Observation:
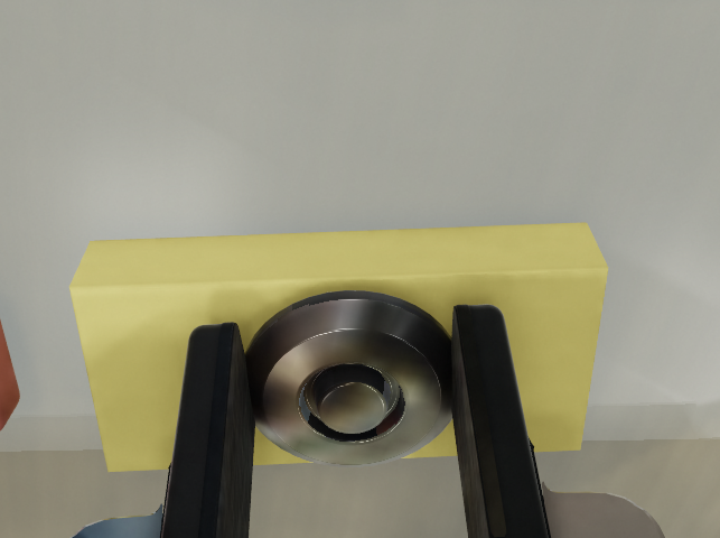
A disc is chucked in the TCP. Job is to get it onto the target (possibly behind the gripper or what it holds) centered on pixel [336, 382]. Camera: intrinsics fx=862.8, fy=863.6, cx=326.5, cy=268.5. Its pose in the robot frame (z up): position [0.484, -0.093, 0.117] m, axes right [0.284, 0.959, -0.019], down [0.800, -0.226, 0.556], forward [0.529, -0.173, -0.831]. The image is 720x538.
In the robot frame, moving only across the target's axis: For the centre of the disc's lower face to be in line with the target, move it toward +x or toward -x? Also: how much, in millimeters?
+x, 1.8 mm
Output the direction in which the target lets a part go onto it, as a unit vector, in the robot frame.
[0.00, 0.00, -1.00]
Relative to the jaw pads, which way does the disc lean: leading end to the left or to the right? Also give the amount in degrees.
0°
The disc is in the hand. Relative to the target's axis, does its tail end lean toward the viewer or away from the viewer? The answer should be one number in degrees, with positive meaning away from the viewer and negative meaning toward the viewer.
0
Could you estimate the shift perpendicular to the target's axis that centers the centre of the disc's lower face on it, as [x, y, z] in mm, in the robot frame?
[1.8, -2.9, 0.0]
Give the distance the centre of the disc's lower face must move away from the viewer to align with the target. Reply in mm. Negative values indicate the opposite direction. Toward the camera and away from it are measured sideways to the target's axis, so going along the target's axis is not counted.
2.5
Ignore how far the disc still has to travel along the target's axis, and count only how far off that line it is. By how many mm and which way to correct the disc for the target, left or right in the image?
2.3 mm left
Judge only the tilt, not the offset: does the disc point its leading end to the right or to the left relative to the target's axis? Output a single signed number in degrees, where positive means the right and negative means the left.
-1
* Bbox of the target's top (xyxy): [57, 272, 611, 473]
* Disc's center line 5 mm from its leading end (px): [351, 402]
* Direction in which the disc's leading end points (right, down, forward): [0.01, -0.55, 0.83]
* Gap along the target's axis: 2.2 mm
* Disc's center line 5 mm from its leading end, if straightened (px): [351, 402]
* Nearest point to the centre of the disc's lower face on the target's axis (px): [336, 391]
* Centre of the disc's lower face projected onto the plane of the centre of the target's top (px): [351, 369]
